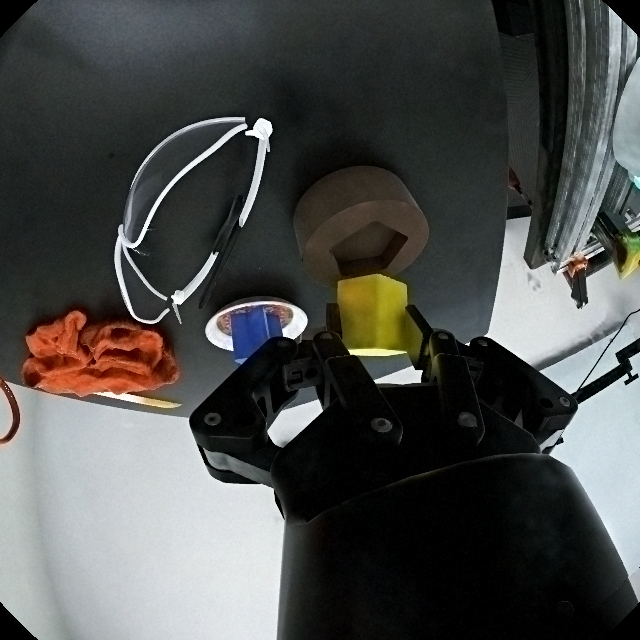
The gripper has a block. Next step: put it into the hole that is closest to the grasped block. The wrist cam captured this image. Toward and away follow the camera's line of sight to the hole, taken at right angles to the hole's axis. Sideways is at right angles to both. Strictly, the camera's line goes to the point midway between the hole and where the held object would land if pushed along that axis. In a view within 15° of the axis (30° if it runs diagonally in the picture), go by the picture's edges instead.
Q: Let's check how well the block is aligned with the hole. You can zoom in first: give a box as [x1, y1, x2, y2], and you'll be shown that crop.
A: [250, 140, 470, 360]
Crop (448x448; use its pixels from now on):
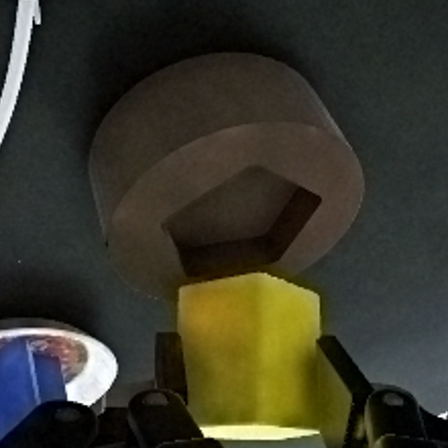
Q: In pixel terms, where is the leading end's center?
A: [246, 297]
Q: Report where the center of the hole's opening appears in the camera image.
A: [241, 227]
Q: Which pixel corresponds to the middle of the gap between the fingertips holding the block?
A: [243, 362]
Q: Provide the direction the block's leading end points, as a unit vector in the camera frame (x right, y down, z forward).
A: [0.04, -0.98, 0.21]
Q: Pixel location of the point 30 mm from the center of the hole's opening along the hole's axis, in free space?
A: [277, 319]
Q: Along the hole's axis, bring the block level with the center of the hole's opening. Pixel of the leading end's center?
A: [236, 270]
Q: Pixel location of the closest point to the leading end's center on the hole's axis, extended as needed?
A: [253, 256]
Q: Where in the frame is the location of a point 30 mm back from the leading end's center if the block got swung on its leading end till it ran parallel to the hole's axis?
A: [279, 388]
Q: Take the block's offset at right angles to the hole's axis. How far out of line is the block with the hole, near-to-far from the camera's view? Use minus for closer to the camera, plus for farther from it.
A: +19.2 mm
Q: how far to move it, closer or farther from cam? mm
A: closer, 19.2 mm
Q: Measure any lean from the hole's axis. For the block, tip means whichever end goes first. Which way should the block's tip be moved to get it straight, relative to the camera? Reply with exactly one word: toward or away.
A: away
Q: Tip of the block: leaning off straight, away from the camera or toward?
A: Toward
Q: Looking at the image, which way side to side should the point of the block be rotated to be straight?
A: Left
